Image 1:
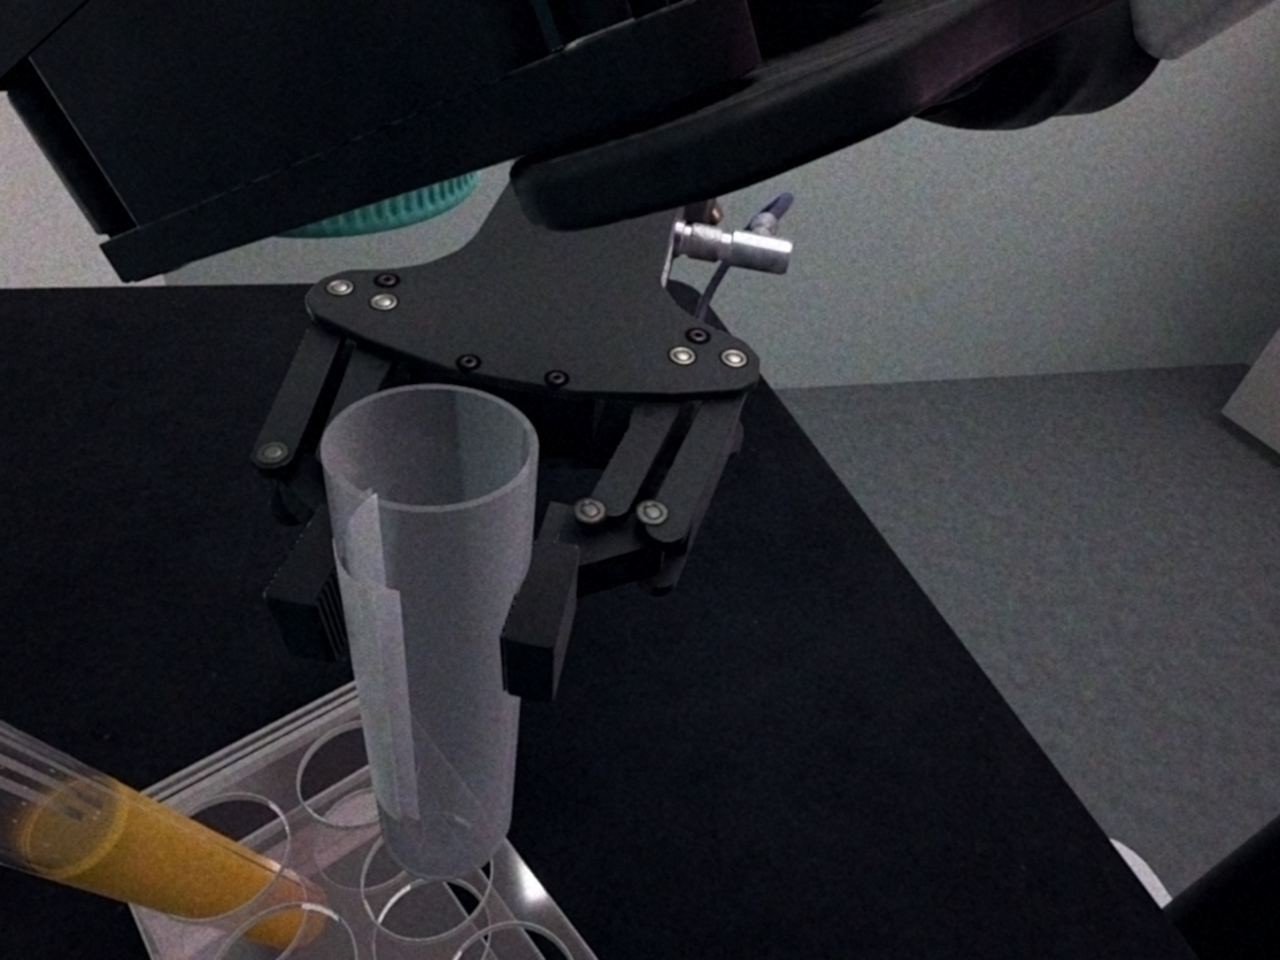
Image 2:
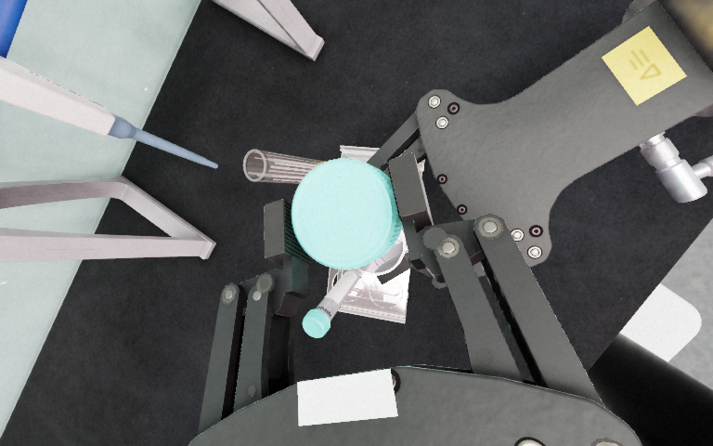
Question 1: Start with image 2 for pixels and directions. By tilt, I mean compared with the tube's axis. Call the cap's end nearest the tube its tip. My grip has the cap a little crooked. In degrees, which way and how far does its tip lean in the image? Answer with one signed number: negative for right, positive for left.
-4°
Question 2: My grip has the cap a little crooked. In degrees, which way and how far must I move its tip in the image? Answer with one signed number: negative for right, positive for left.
4°
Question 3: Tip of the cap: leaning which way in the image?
Right
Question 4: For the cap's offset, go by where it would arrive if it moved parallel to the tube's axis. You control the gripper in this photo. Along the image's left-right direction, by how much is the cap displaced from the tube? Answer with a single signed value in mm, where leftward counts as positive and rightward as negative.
+3 mm
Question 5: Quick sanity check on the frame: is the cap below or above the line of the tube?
Above
